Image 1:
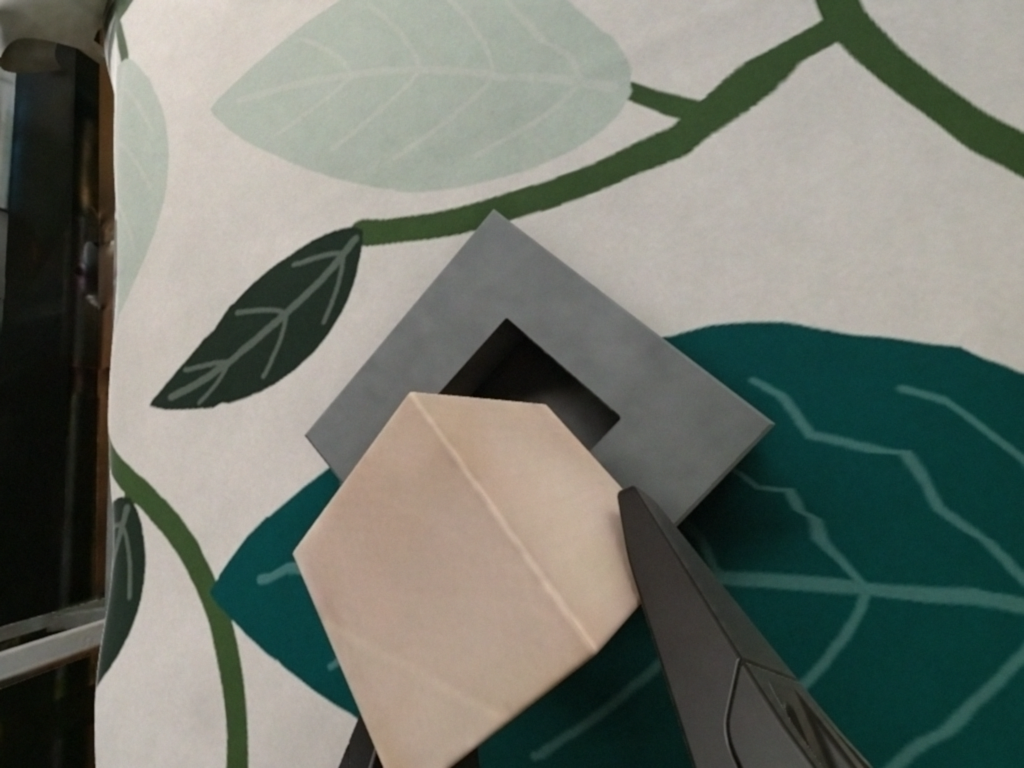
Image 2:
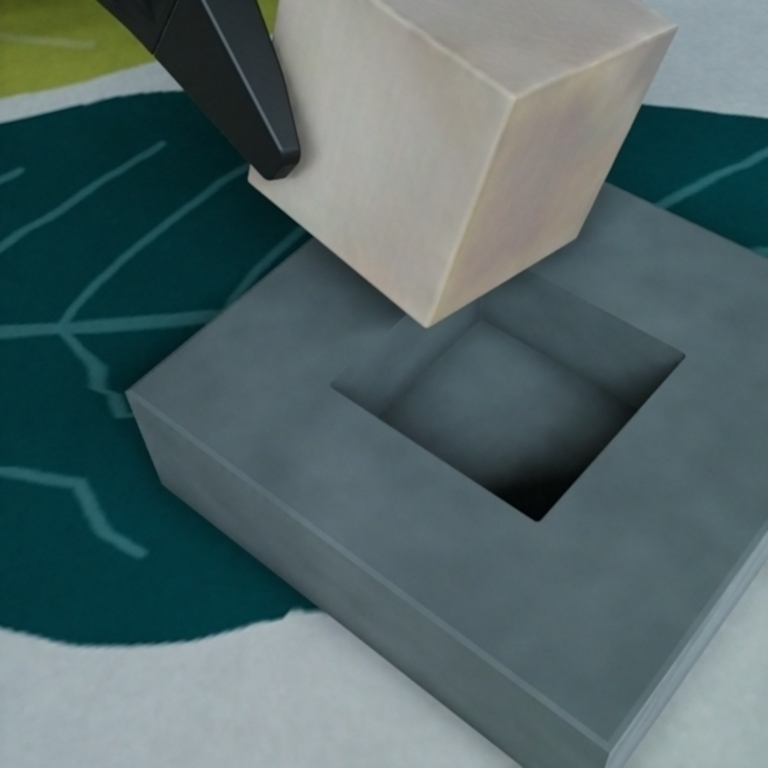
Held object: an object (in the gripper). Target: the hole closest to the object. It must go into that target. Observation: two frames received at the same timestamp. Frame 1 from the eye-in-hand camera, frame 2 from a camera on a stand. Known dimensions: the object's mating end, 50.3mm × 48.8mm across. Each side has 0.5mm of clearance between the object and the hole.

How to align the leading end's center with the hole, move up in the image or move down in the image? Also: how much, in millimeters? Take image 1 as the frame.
30.9 mm up
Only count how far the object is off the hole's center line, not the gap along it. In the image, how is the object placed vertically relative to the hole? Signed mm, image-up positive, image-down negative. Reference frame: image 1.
-30.9 mm
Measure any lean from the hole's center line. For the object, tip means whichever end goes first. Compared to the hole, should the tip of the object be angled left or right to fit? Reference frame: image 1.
Left.
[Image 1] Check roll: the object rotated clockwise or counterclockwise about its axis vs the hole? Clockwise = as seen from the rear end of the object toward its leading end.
clockwise
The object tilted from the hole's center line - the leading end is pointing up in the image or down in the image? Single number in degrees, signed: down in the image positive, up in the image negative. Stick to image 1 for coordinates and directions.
-3
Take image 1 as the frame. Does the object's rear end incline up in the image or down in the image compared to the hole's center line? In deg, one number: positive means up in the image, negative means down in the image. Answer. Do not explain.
-3
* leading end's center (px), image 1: (546, 531)
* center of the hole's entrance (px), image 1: (508, 420)
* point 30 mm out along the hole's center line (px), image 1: (474, 413)
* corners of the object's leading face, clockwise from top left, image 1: (544, 401), (683, 554), (548, 668), (448, 514)
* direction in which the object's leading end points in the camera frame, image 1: [0.55, 0.08, 0.83]
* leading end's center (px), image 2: (416, 211)
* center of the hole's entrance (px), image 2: (507, 370)
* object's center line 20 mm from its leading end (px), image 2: (442, 130)
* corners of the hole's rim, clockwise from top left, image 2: (328, 385), (480, 244), (687, 354), (541, 525)
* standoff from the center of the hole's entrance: 15.4 mm
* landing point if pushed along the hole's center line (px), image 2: (418, 264)
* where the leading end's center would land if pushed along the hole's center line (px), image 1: (557, 521)
